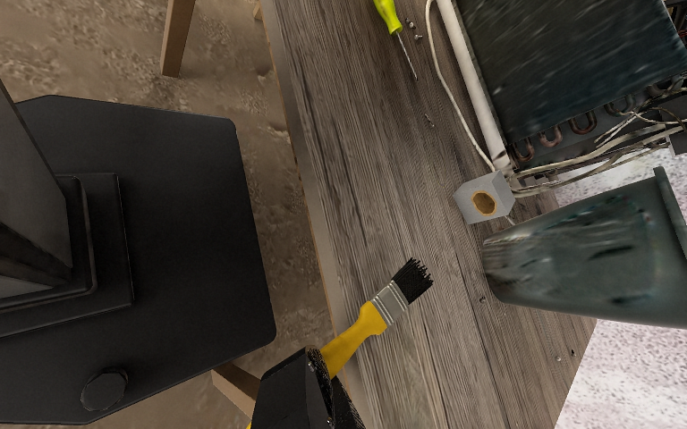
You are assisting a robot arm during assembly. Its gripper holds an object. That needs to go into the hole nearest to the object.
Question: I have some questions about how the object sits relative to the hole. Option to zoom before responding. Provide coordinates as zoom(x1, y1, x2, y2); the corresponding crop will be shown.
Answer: zoom(220, 80, 520, 380)
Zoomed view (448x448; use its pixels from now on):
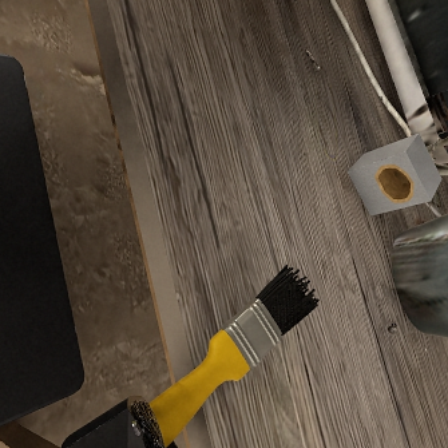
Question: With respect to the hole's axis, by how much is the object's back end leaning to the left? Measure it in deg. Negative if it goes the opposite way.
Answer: +10.6
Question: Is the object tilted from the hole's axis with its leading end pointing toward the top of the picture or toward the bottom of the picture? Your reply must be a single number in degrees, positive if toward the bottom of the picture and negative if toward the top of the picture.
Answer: -10.4
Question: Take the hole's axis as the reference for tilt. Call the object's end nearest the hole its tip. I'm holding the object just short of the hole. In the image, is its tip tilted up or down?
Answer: Up
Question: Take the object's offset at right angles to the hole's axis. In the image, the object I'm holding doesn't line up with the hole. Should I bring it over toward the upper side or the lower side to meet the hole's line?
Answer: lower
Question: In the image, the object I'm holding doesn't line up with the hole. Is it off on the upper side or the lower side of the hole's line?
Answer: upper
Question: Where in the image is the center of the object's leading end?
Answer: (303, 283)
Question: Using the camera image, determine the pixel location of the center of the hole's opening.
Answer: (395, 183)
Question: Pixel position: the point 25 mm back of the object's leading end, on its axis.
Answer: (275, 310)
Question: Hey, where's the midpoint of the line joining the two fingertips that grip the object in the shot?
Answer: (149, 425)
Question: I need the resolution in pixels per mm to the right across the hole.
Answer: 1.3
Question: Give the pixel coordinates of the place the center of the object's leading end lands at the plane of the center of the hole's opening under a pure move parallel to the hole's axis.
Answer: (389, 168)
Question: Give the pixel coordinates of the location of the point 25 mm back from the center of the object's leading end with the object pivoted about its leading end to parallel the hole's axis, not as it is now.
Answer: (283, 310)
